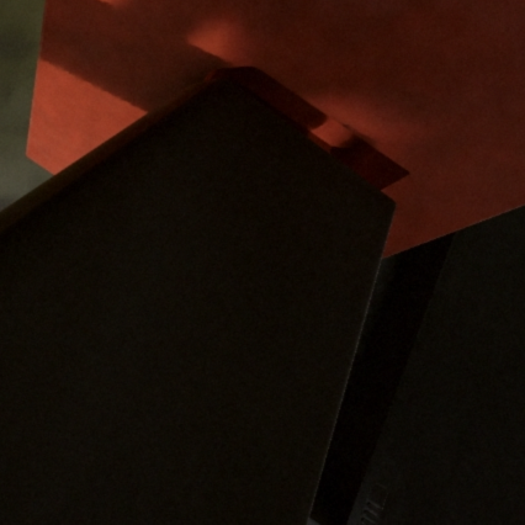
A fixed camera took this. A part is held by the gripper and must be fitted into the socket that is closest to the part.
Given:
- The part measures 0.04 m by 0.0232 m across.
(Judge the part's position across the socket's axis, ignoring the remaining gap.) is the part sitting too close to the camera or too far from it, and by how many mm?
too close to the camera, 2 mm

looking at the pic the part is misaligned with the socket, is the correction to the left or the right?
to the right

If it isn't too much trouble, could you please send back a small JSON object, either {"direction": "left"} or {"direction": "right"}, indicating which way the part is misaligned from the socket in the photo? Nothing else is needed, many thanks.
{"direction": "left"}

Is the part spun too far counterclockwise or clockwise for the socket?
Counterclockwise

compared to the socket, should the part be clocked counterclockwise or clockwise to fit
clockwise

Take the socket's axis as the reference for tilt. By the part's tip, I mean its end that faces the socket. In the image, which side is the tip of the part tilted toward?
Right

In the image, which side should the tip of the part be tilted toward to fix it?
Left

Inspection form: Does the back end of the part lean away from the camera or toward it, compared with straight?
The back end leans 10° toward the camera.

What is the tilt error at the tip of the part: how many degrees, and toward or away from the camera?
10° away from the camera

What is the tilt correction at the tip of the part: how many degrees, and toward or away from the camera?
10° toward the camera
